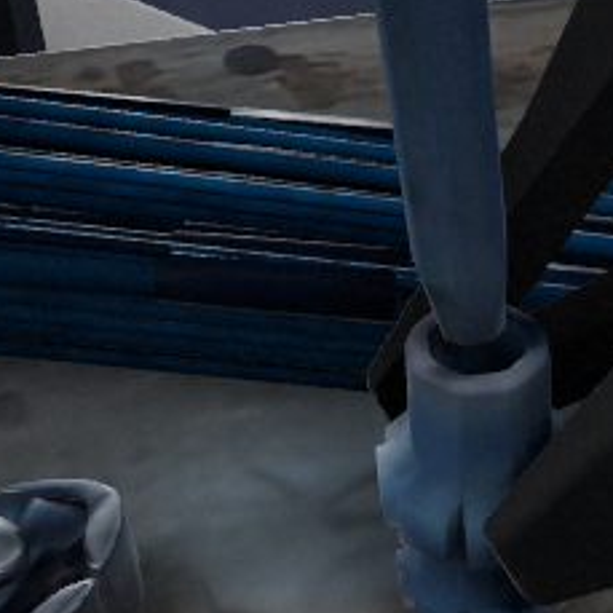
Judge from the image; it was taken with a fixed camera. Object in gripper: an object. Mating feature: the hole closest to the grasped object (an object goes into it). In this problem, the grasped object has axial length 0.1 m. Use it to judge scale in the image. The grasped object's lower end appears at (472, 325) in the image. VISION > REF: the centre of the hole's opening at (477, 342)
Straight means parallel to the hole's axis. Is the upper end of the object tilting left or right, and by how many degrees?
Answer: Left, 4 degrees
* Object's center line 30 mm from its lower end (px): (442, 58)
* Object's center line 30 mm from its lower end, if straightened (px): (464, 56)
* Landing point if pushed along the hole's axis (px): (473, 342)

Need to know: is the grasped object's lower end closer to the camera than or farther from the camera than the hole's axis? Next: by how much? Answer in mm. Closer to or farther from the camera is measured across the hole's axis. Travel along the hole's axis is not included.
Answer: 0 mm
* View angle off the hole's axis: 52°
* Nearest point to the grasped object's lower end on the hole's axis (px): (477, 325)
